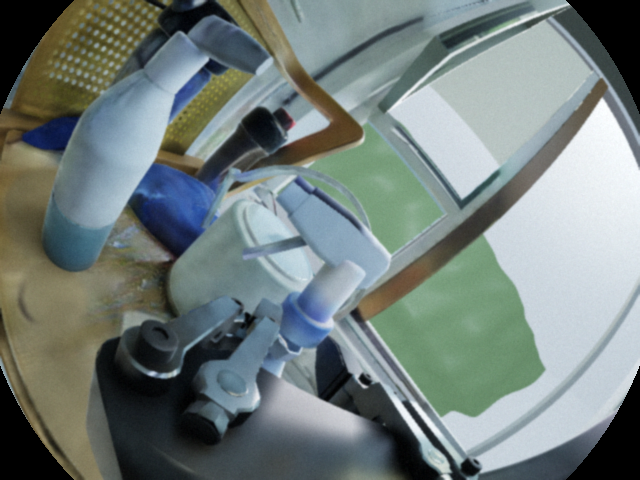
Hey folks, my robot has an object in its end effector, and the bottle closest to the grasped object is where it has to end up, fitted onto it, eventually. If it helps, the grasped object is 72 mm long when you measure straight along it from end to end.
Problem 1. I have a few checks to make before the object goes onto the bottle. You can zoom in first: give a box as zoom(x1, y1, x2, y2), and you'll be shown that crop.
zoom(200, 160, 450, 410)
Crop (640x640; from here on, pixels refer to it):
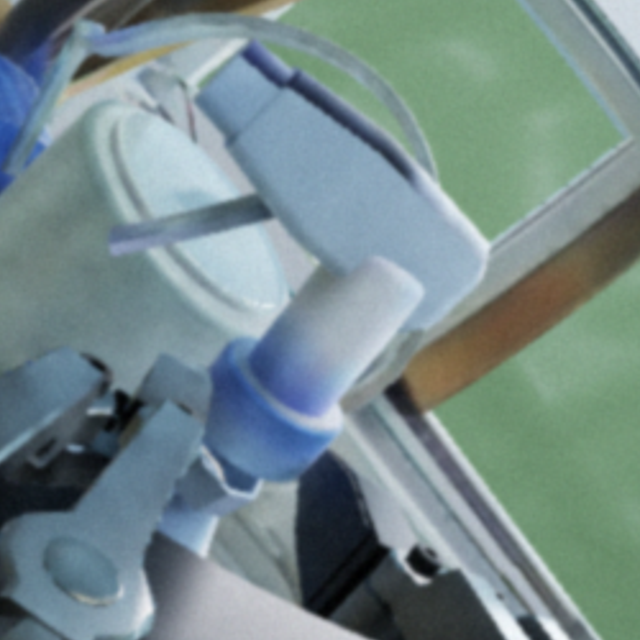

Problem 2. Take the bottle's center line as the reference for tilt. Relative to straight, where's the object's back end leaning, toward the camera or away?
It's leaning toward the camera.

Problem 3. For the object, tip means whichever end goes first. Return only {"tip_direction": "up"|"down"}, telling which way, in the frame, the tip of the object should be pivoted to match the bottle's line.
{"tip_direction": "up"}

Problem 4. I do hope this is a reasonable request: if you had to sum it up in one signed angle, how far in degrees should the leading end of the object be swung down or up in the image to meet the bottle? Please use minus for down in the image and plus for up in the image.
+16°

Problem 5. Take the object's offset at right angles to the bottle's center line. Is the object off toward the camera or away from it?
toward

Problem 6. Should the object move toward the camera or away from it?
away
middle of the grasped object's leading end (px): [248, 429]
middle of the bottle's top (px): [230, 455]
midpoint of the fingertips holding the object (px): [254, 409]
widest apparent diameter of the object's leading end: 138 px
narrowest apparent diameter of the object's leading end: 67 px
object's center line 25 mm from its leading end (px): [312, 353]
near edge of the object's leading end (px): [215, 449]
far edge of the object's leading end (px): [275, 413]
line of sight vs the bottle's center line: 59°
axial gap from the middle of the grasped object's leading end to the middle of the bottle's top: 17 mm
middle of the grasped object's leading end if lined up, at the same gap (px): [279, 426]
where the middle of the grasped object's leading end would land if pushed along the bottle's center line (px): [196, 460]
